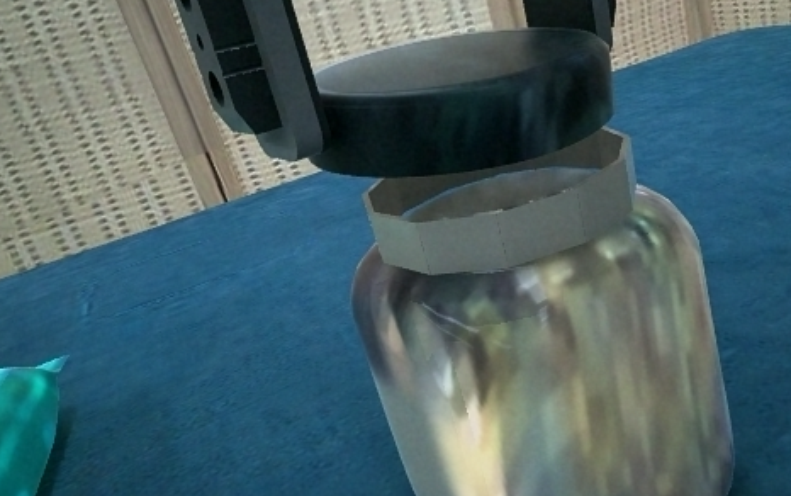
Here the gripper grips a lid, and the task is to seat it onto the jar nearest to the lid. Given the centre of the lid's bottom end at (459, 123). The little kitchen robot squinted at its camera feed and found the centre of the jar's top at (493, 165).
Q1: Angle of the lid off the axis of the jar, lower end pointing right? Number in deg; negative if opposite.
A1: -3.7
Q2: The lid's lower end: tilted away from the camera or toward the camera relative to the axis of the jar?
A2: away
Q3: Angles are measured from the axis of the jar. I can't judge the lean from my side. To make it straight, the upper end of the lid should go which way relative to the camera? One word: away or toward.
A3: away
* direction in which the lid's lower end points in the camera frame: [0.15, 0.89, 0.42]
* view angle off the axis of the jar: 74.0°
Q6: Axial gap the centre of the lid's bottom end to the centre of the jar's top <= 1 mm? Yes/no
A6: no
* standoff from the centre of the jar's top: 11 mm
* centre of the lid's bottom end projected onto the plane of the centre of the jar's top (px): (470, 170)
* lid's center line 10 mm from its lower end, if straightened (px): (448, 78)
